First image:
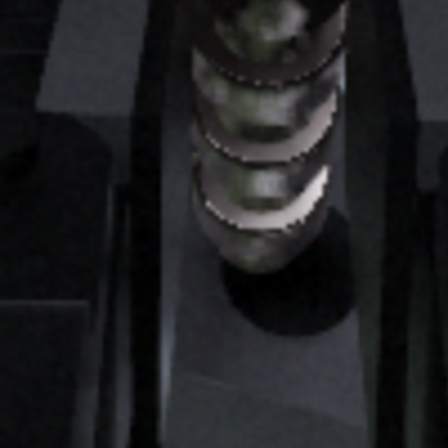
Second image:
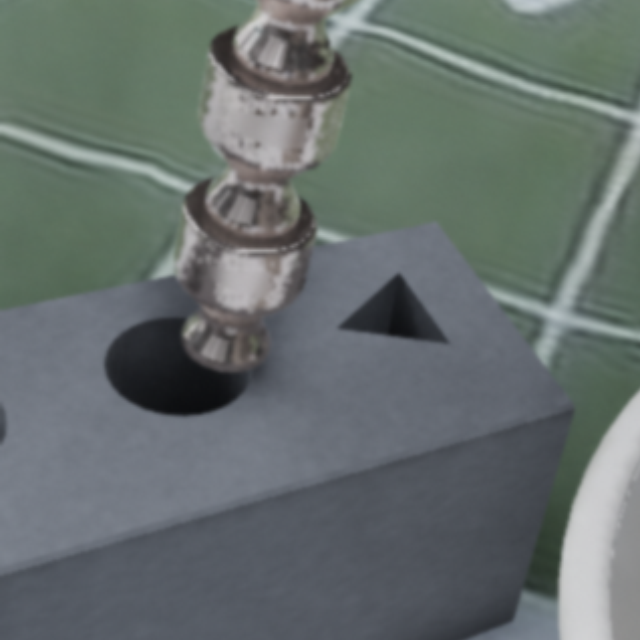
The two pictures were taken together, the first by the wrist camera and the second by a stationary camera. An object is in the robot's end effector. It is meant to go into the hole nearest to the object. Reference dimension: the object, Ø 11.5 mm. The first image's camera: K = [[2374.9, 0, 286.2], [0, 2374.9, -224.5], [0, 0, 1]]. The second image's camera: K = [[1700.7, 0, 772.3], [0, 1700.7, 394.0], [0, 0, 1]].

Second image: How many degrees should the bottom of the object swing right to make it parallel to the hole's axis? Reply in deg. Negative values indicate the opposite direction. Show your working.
Bottom at [225, 346]
30 mm back along its center line: [278, 75]
If it were straight, that would be at [249, 83]
The difference has a component of 29.0 px right
At about 12.72 px/mm, that's 29.0 / 12.72 = 2.3 mm
Its top leans asin(2.3 / 30) = 4° that way, so its bottom points left
So: 4
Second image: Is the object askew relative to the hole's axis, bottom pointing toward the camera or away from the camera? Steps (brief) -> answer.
Bottom at [225, 346]
30 mm back along its center line: [278, 75]
If it were straight, that would be at [249, 83]
The difference has a component of 13.2 px away from the camera
At about 7.11 px/mm, that's 13.2 / 7.11 = 1.9 mm
Its top leans asin(1.9 / 30) = 4° that way, so its bottom points toward the camera
So: Toward
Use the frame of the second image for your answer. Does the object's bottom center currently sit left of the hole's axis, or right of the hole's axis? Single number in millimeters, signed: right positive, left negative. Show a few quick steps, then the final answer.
Bottom at [225, 346], hole at [179, 365]
Gap along the axis ≈ 2.5 mm
Pushed straight in, it lands at [223, 365]
Its miss has a component of 43.7 px right
Scale that way ≈ 11.22 px/mm
Offset = 43.7 / 11.22 = 3.9 mm
So: 3.9
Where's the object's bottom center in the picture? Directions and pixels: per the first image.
[260, 230]
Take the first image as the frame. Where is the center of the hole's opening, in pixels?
[293, 264]
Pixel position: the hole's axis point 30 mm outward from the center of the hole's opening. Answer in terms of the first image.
[341, 146]
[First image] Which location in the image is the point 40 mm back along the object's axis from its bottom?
[267, 54]
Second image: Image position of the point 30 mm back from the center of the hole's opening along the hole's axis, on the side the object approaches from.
[197, 105]
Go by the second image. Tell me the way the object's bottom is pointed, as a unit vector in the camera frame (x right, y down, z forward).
[-0.34, 0.73, 0.59]
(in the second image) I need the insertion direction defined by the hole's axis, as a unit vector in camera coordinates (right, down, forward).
[-0.28, 0.70, 0.66]
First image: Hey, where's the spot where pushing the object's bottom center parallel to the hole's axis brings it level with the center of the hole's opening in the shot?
[256, 239]
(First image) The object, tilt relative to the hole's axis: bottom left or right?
Right
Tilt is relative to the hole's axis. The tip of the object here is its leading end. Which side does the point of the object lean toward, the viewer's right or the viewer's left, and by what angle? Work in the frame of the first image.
The viewer's right, 5°
